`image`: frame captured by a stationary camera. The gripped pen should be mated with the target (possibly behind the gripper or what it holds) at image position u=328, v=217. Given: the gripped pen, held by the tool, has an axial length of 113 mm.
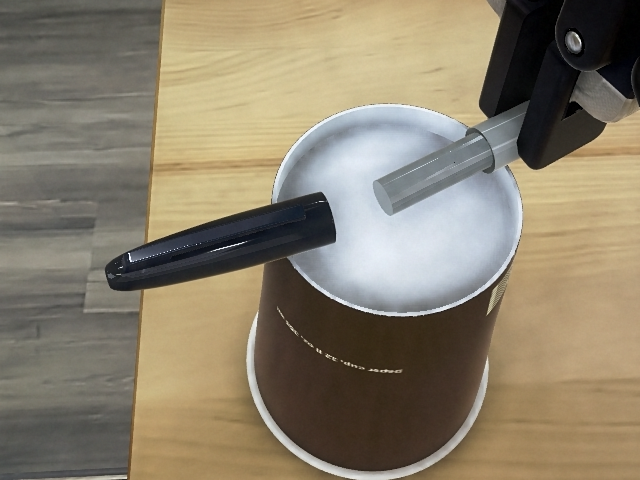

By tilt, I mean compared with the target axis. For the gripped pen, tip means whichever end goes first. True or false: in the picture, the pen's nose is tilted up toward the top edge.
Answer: False

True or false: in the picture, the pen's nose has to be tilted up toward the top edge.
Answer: True

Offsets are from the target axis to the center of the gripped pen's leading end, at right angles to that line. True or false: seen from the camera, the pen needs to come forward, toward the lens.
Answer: False

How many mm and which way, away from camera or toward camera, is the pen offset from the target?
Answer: 3 mm toward the camera.

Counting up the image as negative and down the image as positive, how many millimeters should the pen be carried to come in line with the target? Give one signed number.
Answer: +1 mm

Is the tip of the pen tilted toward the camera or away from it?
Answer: toward
